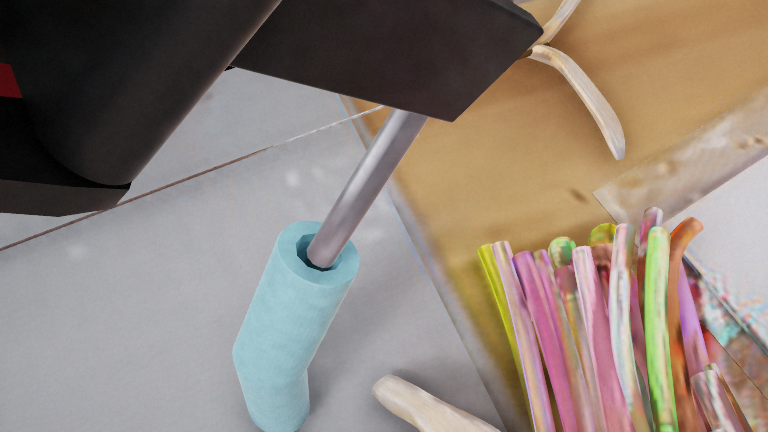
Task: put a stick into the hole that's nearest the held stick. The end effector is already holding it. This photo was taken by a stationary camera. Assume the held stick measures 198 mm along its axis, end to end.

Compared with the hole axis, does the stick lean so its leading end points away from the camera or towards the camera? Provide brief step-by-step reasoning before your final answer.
Leading end at x=320, y=255
30 mm back along its center line: x=374, y=169
If it were straight, that would be at x=364, y=161
The difference has a component of 3.1 px towards the camera
At about 2.98 px/mm, that's 3.1 / 2.98 = 1.0 mm
Its back end leans asin(1.0 / 30) = 2° that way, so its leading end points away from the camera
=> Away
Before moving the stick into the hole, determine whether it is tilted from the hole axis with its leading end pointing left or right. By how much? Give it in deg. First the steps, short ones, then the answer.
Leading end at x=320, y=255
30 mm back along its center line: x=374, y=169
If it were straight, that would be at x=364, y=161
The difference has a component of 12.5 px right
At about 4.89 px/mm, that's 12.5 / 4.89 = 2.6 mm
Its back end leans asin(2.6 / 30) = 5° that way, so its leading end points left
=> Left, 5°
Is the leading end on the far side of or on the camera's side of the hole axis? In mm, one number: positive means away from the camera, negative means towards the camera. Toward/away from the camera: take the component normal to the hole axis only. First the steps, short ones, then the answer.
Leading end at x=320, y=255, hole at x=319, y=252
Gap along the axis ≈ 3.0 mm
Pushed straight in, it lands at x=316, y=264
Its miss has a component of 12.5 px towards the camera
Scale that way ≈ 3.04 px/mm
Offset = 12.5 / 3.04 = 4.1 mm
=> -4.1
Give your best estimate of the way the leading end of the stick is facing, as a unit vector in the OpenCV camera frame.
[-0.42, 0.62, 0.67]
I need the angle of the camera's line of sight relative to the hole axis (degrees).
46°
